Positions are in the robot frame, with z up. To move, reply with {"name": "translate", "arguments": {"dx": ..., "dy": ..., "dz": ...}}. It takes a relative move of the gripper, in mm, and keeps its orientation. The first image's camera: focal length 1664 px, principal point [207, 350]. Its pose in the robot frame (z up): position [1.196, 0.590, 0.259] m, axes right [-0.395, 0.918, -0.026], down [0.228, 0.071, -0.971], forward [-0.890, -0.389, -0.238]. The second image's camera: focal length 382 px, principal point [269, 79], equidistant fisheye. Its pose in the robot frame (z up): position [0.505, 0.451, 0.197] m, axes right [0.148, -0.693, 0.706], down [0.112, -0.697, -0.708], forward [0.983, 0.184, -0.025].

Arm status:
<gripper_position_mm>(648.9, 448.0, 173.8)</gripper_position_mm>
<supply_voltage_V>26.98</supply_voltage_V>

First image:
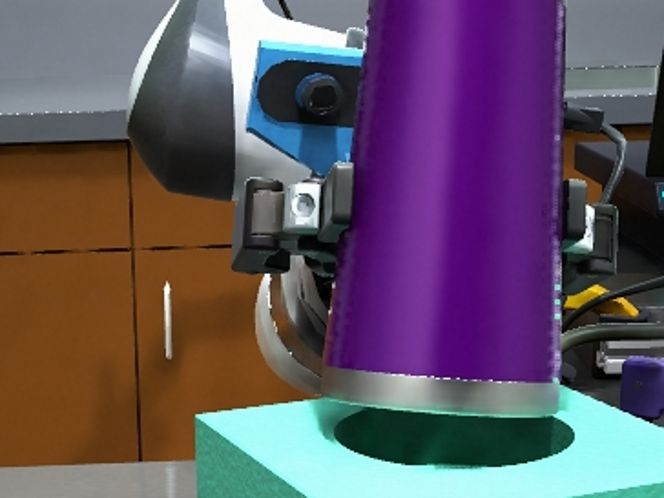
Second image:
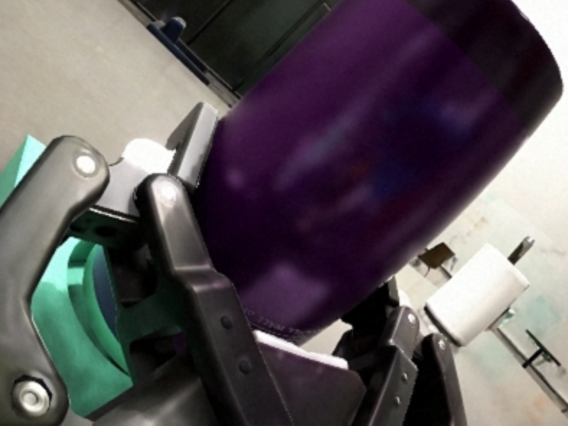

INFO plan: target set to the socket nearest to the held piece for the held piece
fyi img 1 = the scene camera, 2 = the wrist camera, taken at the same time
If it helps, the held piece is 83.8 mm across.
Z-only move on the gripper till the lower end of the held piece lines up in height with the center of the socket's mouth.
{"name": "translate", "arguments": {"dx": 0.0, "dy": 0.0, "dz": -9.0}}
